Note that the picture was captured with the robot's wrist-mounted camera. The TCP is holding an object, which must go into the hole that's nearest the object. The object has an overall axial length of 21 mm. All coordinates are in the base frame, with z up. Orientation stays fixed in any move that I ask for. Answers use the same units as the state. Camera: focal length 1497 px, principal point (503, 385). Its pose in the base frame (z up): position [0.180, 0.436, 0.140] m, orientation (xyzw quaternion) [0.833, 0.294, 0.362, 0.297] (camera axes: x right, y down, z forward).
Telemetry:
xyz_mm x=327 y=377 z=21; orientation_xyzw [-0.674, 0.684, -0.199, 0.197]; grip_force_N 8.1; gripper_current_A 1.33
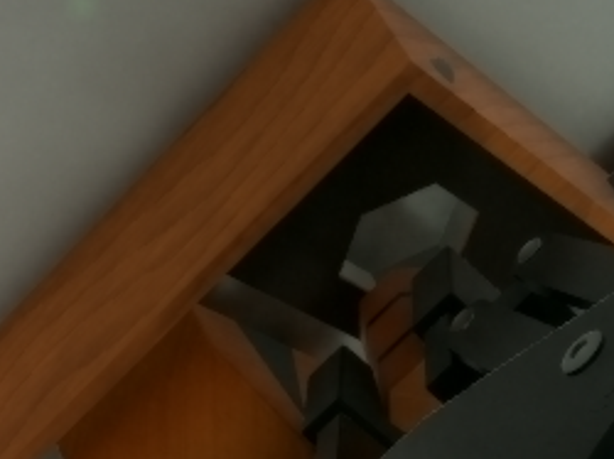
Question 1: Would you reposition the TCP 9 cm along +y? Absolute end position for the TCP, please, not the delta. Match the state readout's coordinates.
x=327 y=467 z=21
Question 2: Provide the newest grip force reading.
8.1 N
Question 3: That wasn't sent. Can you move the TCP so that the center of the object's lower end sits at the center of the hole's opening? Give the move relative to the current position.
x=-7 y=7 z=-2
